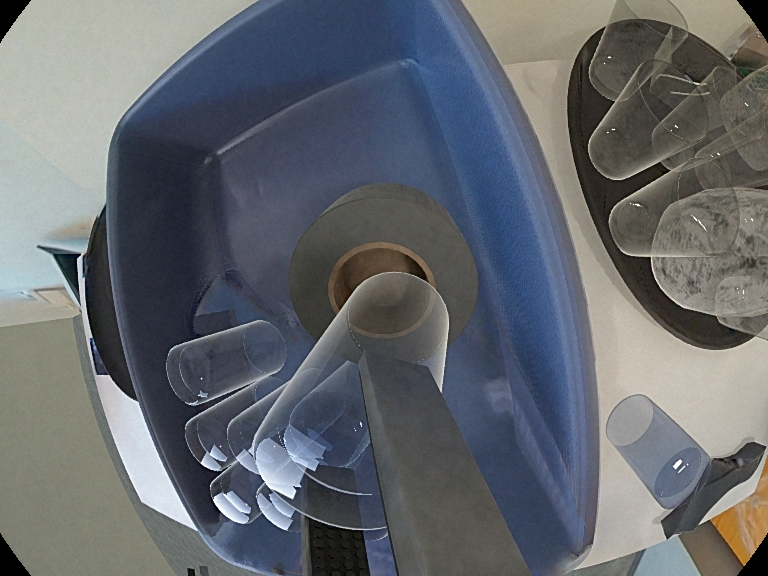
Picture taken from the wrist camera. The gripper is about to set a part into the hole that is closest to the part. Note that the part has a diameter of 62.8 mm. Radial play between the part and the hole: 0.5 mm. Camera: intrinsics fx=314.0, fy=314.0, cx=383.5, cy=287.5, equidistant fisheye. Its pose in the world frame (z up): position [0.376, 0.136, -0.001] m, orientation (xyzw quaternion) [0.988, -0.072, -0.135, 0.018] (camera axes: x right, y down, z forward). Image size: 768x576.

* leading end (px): x=396, y=321
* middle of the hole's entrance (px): x=381, y=294
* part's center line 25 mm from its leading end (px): x=389, y=340
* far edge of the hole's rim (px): x=378, y=334
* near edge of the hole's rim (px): x=385, y=247
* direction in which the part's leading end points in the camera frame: [0.19, -0.30, 0.93]
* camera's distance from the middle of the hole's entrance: 20.6 cm
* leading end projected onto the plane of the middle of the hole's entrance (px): x=397, y=304
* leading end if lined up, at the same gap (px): x=379, y=310

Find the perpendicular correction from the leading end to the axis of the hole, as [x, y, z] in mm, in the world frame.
[-8.5, 8.2, 4.9]

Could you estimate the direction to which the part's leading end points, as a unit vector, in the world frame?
[-0.03, 0.26, -0.97]

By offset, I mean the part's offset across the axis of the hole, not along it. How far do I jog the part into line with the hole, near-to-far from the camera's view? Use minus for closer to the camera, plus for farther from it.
-6 mm

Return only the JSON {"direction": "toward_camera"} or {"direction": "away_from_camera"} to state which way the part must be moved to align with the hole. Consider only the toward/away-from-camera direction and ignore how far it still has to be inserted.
{"direction": "toward_camera"}

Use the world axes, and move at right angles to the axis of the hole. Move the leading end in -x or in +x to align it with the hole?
-x

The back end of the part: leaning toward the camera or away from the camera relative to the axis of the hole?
toward

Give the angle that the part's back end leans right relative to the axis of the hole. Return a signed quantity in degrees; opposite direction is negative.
-8

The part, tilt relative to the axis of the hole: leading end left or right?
right
